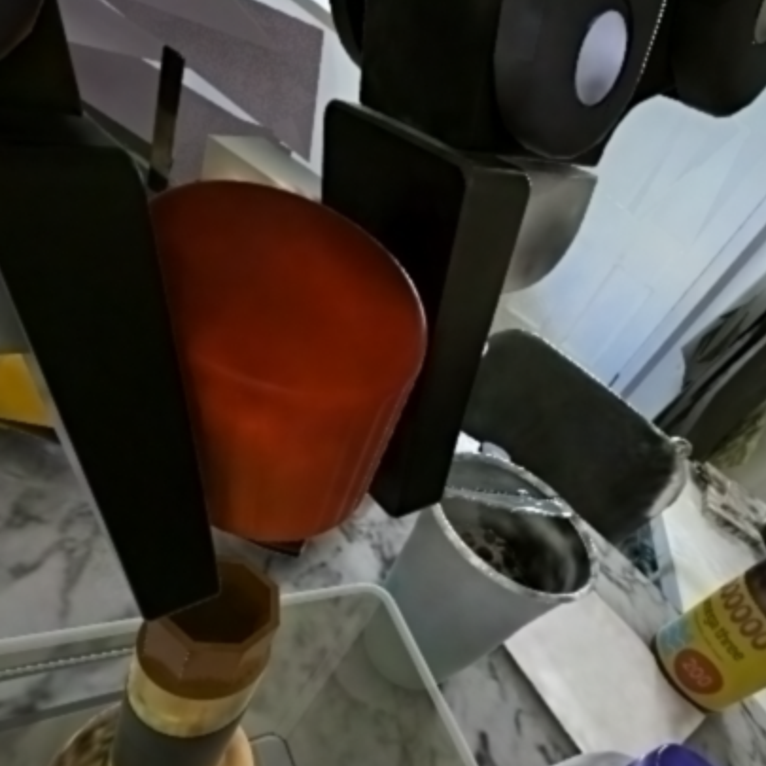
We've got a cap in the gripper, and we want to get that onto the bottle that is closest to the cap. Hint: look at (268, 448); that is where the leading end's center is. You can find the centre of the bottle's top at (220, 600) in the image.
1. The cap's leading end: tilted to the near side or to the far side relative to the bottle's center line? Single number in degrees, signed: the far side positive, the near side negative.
18
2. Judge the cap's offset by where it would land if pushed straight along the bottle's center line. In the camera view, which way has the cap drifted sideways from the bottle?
To the left
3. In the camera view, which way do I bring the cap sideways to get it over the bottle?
To the right
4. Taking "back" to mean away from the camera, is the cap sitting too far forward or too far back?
too far forward
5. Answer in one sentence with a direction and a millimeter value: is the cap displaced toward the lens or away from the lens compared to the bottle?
It is displaced 1.5 mm toward the lens.
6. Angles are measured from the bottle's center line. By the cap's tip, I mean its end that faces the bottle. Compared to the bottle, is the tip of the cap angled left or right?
Right.
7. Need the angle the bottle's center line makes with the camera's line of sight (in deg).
35°
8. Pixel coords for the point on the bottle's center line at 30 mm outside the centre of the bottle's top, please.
(271, 456)
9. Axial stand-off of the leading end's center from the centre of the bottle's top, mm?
32.1 mm
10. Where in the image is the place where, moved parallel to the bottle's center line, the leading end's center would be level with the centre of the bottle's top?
(213, 607)
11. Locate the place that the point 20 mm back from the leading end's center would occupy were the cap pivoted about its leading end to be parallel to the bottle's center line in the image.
(328, 275)
